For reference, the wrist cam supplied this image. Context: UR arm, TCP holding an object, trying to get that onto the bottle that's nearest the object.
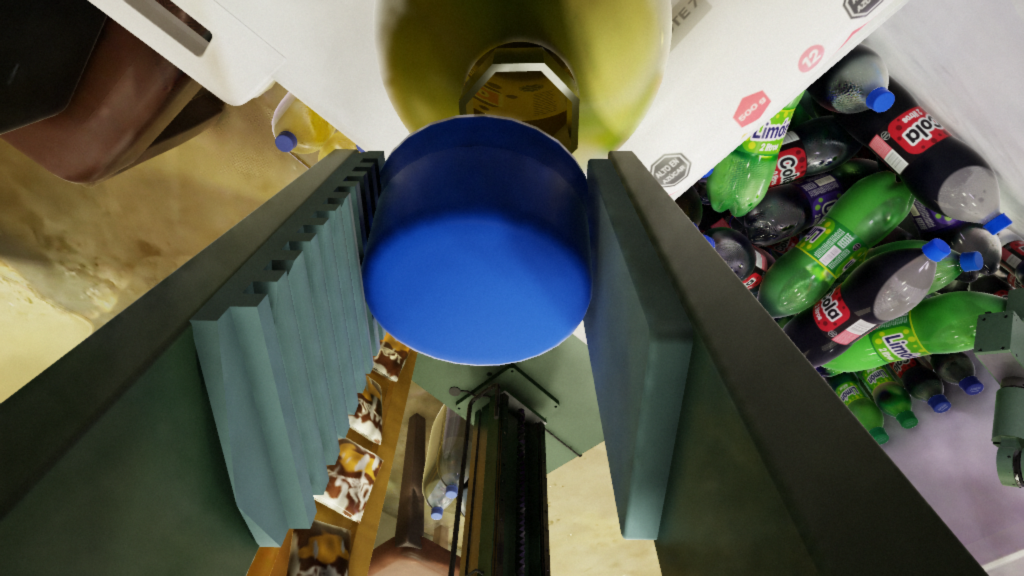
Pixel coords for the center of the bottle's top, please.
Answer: (518, 125)
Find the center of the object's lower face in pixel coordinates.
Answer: (483, 210)
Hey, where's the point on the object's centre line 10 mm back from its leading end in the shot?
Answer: (480, 256)
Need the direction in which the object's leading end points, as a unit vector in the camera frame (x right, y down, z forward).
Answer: [0.02, -0.73, 0.69]
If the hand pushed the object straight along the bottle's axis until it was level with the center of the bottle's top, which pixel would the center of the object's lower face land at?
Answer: (494, 132)
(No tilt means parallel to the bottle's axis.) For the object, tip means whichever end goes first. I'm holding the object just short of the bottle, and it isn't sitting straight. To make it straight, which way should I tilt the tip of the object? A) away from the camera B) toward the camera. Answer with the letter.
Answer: A
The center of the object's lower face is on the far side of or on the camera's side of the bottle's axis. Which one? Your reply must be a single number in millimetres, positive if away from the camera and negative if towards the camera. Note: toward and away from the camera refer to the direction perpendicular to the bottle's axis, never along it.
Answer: 1.9
